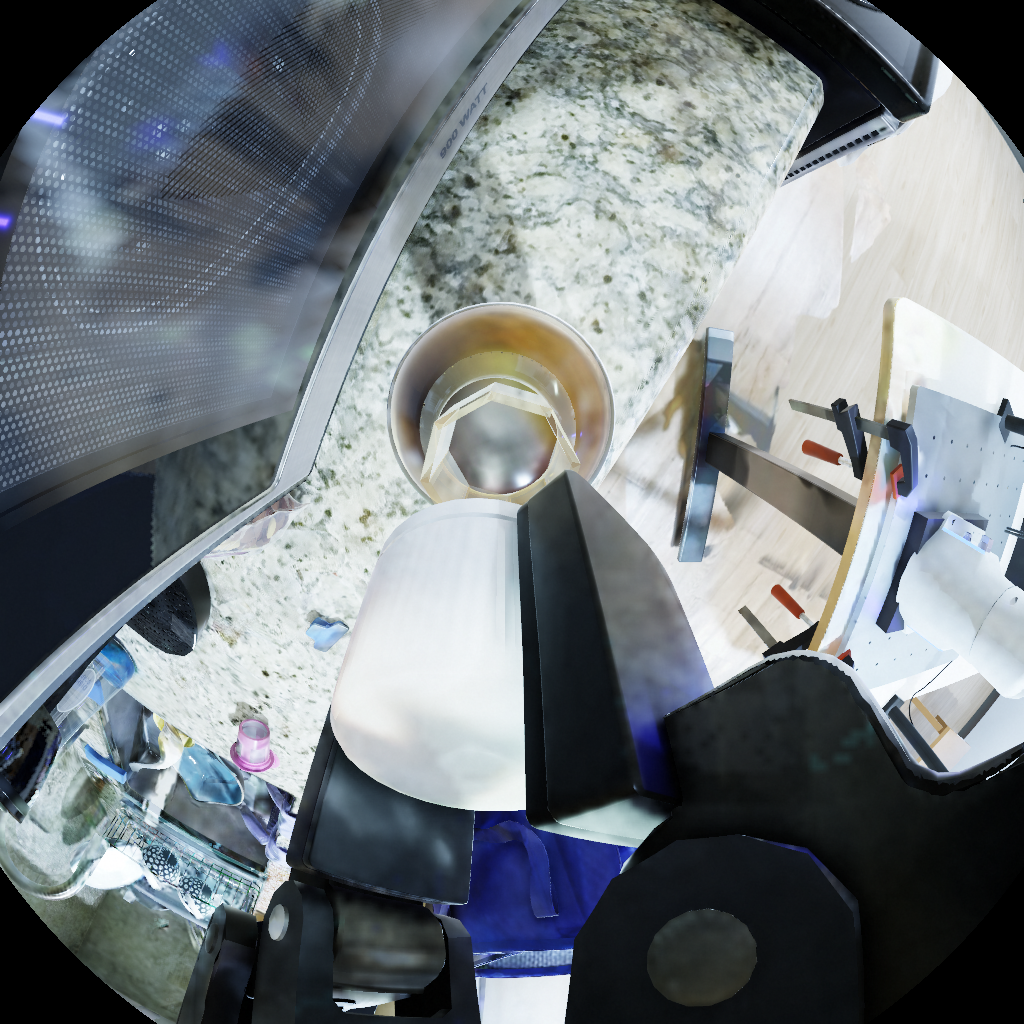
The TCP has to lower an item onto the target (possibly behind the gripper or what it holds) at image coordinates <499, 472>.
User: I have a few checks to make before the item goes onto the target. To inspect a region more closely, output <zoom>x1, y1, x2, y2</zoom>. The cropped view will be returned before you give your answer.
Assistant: <zoom>180, 220, 810, 850</zoom>
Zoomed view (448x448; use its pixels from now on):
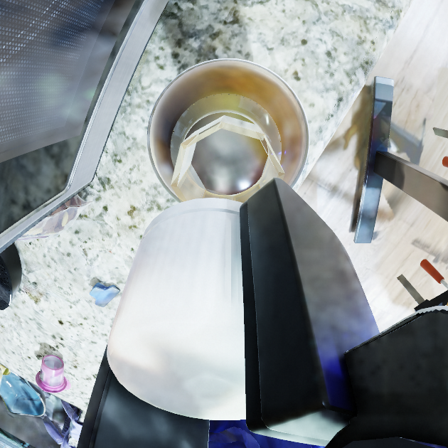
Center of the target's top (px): (227, 179)
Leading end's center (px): (216, 267)
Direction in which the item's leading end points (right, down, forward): [0.02, -0.49, 0.87]
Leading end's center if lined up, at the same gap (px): (225, 201)
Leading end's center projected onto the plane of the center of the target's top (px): (219, 235)
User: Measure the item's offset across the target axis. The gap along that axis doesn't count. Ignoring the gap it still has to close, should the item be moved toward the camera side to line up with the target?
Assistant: Yes
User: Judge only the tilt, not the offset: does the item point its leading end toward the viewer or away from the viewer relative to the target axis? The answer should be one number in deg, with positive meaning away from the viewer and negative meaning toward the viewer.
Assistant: -9
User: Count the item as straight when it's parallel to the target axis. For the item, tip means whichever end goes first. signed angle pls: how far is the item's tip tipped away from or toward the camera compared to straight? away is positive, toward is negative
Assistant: -9°
